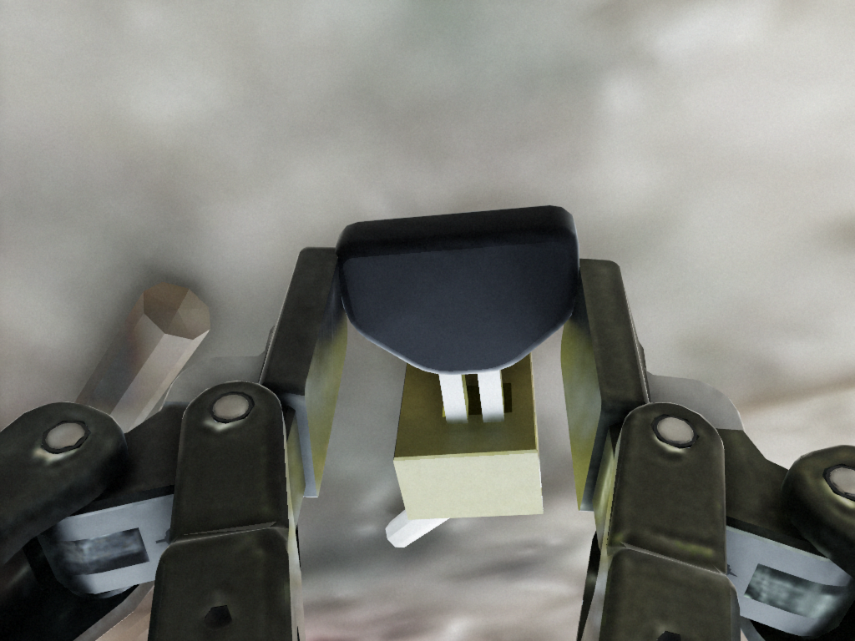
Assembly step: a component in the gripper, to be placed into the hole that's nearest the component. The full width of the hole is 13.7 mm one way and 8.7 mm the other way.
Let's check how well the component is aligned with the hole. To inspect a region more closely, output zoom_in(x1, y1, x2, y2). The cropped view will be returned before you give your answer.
zoom_in(410, 220, 690, 500)
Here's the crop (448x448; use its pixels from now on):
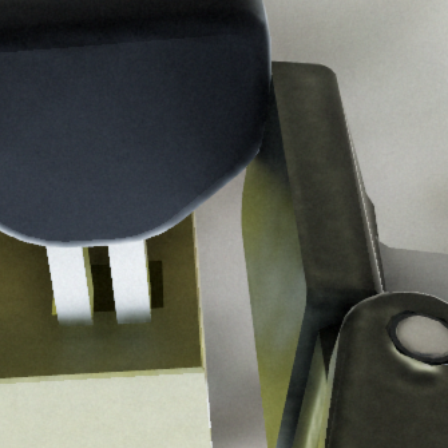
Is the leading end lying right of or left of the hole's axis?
left
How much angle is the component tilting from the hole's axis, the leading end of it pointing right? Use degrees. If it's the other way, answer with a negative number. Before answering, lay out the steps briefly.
Leading end at (105, 307)
30 mm back along its center line: (79, 102)
If it were straight, that would be at (73, 102)
The difference has a component of 5.3 px right
At about 9.37 px/mm, that's 5.3 / 9.37 = 0.6 mm
Its rear end leans asin(0.6 / 30) = 1° that way, so its leading end points left
Answer: -1
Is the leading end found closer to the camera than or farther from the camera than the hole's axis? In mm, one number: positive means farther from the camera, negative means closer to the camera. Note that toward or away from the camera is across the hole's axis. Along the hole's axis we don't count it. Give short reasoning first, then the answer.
Leading end at (105, 307), hole at (107, 287)
Gap along the axis ≈ 1.1 mm
Pushed straight in, it lands at (106, 314)
Its miss has a component of 26.3 px closer to the camera
Scale that way ≈ 5.53 px/mm
Offset = 26.3 / 5.53 = 4.8 mm
Answer: -4.8
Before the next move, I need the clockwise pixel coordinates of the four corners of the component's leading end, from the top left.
(61, 292), (150, 287), (151, 322), (59, 326)
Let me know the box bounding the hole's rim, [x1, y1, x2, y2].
[51, 260, 163, 314]
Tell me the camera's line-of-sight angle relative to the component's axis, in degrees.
47 deg
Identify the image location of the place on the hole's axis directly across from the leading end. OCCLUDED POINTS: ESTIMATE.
(106, 280)
